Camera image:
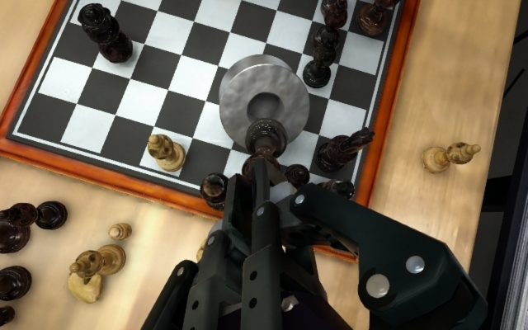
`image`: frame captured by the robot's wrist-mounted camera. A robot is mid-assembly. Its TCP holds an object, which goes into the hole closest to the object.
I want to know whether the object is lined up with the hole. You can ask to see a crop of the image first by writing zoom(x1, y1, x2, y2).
zoom(170, 70, 290, 190)
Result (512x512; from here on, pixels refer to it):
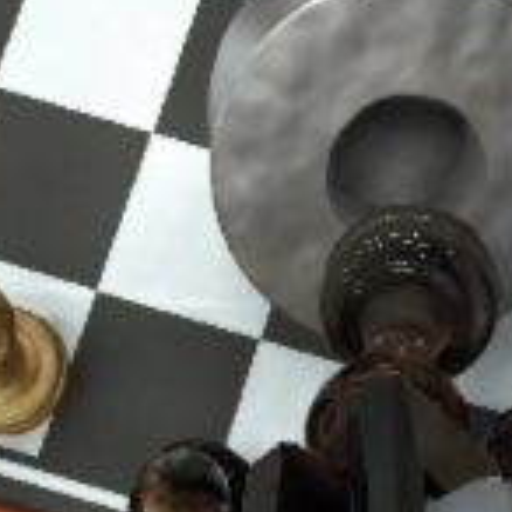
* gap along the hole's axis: 48.0 mm
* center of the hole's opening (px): (406, 175)
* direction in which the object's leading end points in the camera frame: [0.06, -0.51, 0.86]
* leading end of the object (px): (411, 286)
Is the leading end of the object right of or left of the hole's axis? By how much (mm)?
5.7 mm left
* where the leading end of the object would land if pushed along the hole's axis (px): (376, 181)
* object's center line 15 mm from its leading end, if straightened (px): (424, 328)
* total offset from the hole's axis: 5.8 mm
